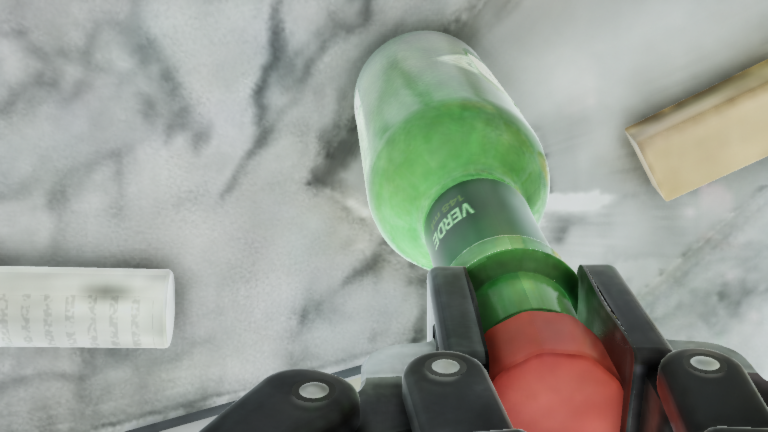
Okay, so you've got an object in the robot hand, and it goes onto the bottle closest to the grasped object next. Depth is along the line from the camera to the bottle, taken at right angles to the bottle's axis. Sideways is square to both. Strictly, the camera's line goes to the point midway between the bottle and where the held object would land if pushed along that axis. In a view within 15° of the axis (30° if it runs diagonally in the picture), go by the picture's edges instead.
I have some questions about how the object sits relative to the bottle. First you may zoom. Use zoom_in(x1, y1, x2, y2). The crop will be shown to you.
zoom_in(390, 202, 620, 432)
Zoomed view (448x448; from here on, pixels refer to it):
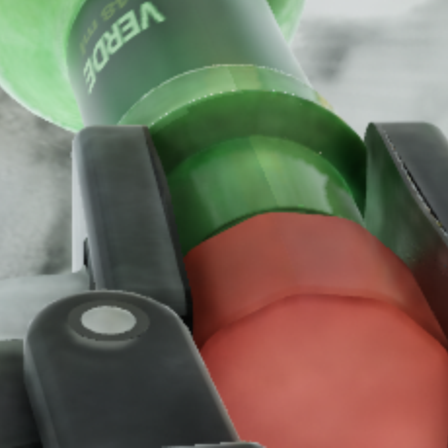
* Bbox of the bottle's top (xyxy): [164, 207, 389, 403]

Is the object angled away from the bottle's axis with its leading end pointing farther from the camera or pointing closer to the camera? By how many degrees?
Farther, 5 degrees

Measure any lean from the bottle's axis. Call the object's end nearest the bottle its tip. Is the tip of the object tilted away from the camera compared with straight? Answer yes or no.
yes
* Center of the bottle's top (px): (277, 308)

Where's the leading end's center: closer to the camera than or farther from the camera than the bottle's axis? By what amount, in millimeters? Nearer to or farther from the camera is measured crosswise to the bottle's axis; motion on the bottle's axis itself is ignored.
Farther, 0.2 mm
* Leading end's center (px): (285, 331)
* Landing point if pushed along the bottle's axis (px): (276, 310)
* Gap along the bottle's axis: 3.4 mm
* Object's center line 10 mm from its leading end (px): (308, 392)
